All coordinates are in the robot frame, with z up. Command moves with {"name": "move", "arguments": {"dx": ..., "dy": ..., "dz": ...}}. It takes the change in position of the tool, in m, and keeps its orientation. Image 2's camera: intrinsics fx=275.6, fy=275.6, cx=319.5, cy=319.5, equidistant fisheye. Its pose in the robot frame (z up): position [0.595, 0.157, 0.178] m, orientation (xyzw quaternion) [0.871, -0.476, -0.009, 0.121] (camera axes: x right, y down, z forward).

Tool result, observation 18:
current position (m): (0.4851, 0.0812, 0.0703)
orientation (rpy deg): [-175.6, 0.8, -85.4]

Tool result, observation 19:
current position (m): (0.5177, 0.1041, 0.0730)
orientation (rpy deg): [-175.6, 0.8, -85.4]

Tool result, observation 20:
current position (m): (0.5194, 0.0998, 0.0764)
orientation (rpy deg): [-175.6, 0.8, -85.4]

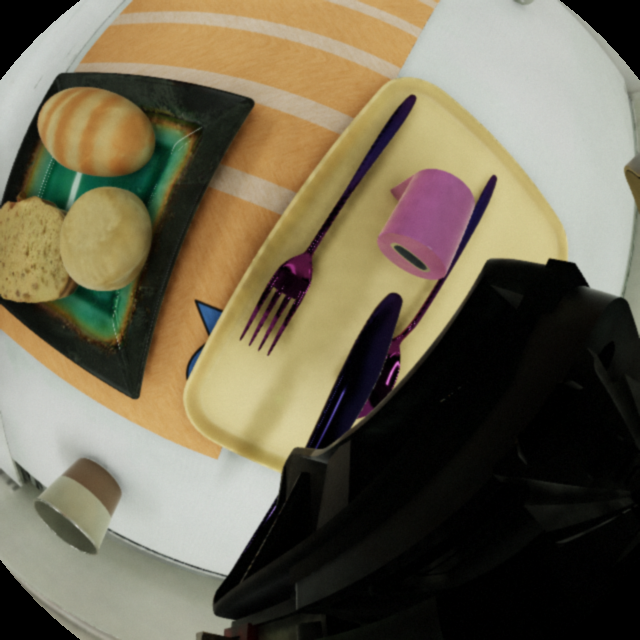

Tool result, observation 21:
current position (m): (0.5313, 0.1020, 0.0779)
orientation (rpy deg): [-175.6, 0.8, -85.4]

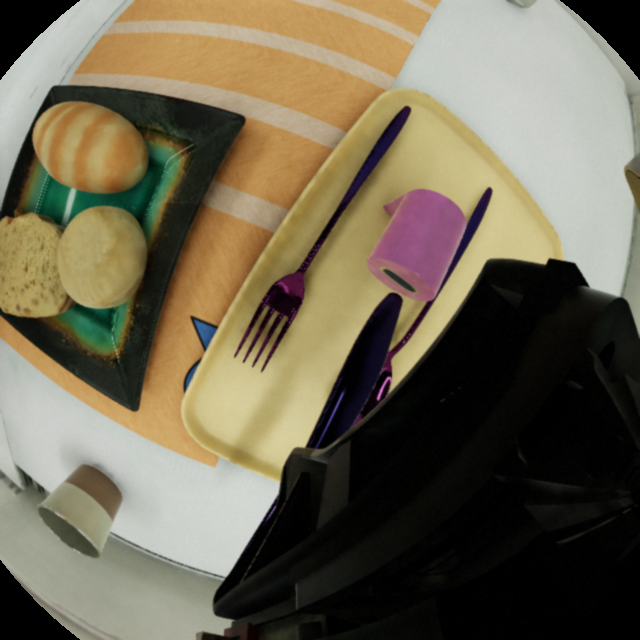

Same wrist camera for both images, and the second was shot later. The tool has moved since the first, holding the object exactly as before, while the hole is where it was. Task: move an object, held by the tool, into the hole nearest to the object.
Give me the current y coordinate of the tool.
0.1020 m
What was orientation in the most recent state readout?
[-175.6, 0.8, -85.4]
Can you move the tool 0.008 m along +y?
{"name": "move", "arguments": {"dx": 0.0000, "dy": 0.0080, "dz": 0.0000}}
